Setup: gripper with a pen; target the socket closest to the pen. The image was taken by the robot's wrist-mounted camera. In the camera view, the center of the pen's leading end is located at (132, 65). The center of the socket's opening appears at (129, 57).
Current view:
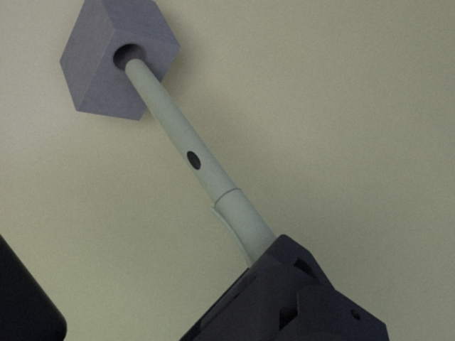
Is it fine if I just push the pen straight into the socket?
Not yet. Tilt the pen's back end 8 degrees left and 8 degrees closer to the camera, pivoting on its leading end. Move the pen 3 mm closer to the camera. Then push it straight in.
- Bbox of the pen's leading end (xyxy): [123, 57, 141, 72]
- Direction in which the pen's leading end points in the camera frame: [-0.53, -0.73, 0.43]
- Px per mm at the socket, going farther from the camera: 1.7
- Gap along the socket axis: 3 mm
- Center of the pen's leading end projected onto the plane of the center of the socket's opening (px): (131, 61)
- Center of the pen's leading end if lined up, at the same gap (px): (130, 61)
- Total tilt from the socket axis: 12 degrees
